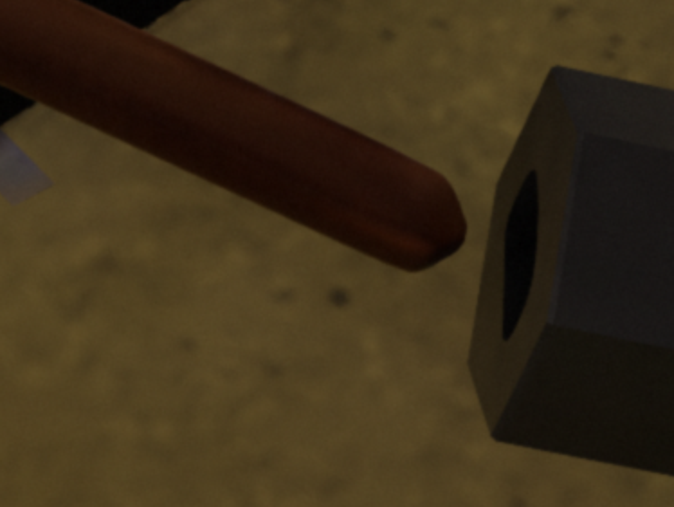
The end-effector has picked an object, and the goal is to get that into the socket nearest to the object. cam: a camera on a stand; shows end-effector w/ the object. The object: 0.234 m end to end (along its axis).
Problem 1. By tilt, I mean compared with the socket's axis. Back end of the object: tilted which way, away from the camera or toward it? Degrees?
Toward the camera, 2.7°

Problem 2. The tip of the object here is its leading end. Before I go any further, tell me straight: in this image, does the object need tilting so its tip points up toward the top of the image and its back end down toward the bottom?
Yes

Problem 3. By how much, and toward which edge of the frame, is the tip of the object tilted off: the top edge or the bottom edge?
13.0° toward the bottom edge
